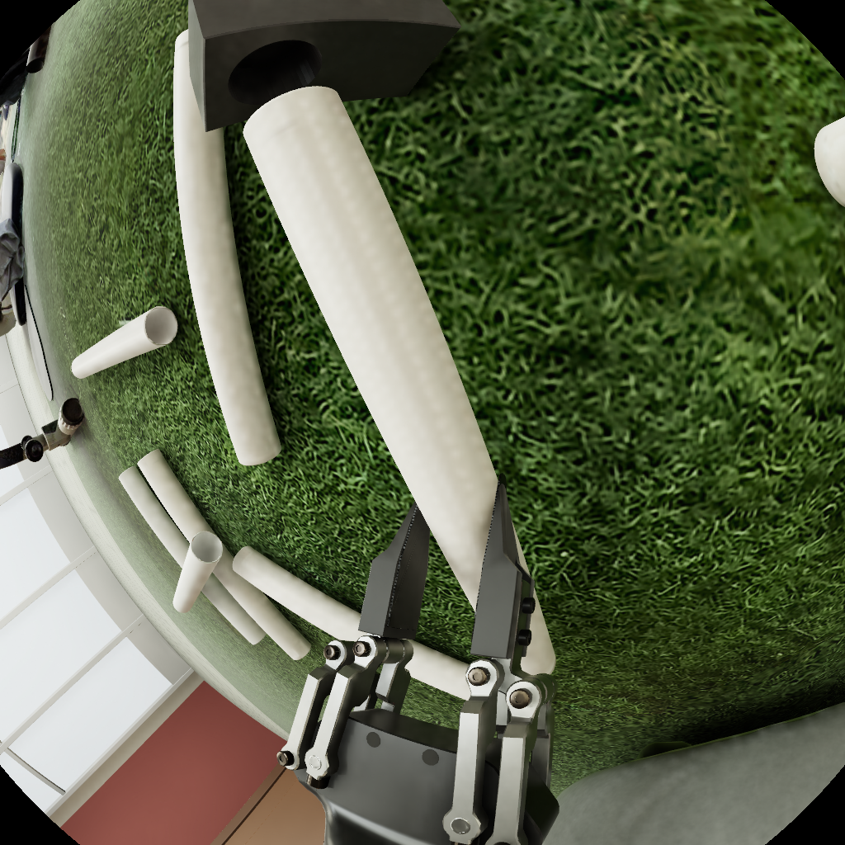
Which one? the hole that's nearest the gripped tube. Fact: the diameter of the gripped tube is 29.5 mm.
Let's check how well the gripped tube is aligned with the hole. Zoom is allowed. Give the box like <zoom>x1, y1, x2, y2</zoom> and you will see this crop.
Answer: <zoom>60, 0, 580, 520</zoom>
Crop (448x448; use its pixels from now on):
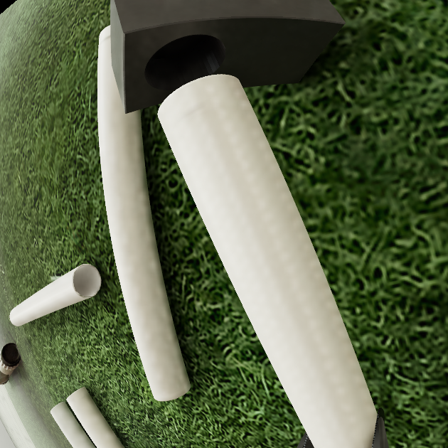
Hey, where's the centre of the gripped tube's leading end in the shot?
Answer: x=199, y=99
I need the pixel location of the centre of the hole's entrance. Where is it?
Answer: x=185, y=63
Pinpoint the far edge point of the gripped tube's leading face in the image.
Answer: x=205, y=114
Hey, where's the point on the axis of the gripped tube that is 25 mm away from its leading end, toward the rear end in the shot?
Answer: x=224, y=157
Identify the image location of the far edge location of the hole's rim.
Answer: x=194, y=84
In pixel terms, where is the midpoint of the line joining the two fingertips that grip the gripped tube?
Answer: x=348, y=413
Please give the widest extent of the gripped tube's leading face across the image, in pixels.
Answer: 89
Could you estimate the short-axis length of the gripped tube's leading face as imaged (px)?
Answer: 36
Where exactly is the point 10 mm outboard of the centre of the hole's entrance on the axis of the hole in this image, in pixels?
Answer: x=192, y=80
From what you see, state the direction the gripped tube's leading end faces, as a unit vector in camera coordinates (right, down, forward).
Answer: [-0.37, -0.84, -0.40]
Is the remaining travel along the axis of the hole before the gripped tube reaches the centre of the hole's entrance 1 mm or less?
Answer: no
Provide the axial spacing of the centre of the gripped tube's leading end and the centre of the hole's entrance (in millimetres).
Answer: 20
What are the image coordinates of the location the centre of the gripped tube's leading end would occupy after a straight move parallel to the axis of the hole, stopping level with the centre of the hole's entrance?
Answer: x=184, y=63
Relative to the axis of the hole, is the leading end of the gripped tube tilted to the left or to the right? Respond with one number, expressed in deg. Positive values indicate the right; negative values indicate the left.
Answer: -1.2
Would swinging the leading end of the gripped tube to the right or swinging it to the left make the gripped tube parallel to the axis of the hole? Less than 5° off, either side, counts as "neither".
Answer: neither
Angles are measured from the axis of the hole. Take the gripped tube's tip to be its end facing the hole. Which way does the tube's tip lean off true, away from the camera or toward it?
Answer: Toward
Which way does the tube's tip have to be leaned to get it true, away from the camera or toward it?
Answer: Away
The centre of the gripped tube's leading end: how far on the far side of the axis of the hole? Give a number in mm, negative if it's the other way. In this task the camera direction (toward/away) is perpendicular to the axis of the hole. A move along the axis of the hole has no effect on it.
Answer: -1
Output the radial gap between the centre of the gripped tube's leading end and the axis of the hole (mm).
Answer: 1
